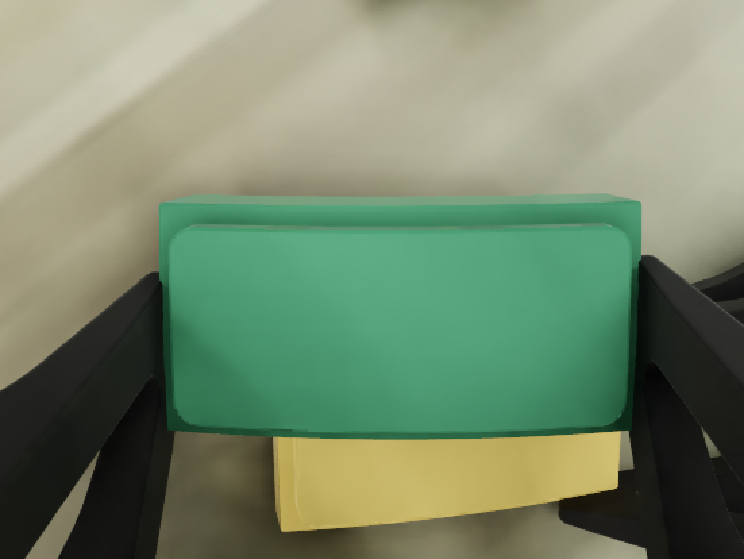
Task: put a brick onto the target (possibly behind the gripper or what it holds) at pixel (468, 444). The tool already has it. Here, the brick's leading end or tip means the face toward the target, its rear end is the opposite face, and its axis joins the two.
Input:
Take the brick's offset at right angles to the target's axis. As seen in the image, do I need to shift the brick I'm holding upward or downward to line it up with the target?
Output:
downward
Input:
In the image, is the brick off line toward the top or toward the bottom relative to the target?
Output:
Toward the top
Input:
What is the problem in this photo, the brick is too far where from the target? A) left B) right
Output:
A
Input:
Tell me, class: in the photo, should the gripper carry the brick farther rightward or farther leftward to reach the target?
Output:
It should carry it farther rightward.
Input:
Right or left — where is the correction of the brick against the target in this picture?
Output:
Right
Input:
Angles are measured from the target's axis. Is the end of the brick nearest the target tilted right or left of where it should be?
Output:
right
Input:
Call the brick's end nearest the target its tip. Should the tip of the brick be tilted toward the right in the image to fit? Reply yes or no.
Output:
no
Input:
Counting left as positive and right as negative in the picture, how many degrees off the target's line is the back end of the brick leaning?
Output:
13.3°
